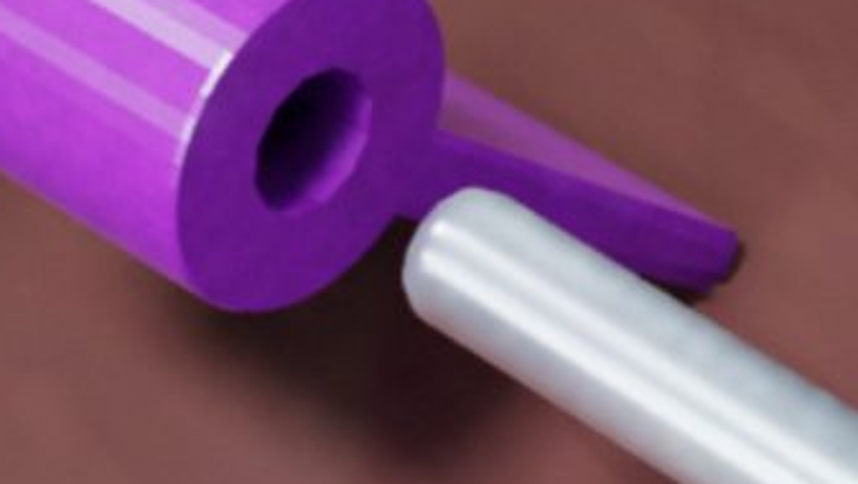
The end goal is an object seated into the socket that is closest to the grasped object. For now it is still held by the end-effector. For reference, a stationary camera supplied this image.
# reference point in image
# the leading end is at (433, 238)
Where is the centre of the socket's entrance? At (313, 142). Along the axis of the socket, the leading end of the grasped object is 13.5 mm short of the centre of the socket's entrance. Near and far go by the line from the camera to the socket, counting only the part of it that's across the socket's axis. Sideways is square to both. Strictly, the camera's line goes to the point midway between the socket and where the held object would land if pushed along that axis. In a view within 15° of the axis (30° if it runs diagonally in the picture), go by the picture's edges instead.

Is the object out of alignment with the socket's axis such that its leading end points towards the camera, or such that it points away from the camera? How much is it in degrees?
Towards, 7°
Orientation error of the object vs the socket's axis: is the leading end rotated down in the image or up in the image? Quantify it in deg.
Up, 1°
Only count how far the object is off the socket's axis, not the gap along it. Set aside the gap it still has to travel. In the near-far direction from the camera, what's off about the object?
It's too near the camera.
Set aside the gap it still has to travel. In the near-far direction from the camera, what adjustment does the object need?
Move it farther from the camera.
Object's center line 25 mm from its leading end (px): (725, 420)
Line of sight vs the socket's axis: 54°
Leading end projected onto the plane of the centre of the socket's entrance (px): (293, 155)
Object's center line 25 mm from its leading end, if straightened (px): (711, 402)
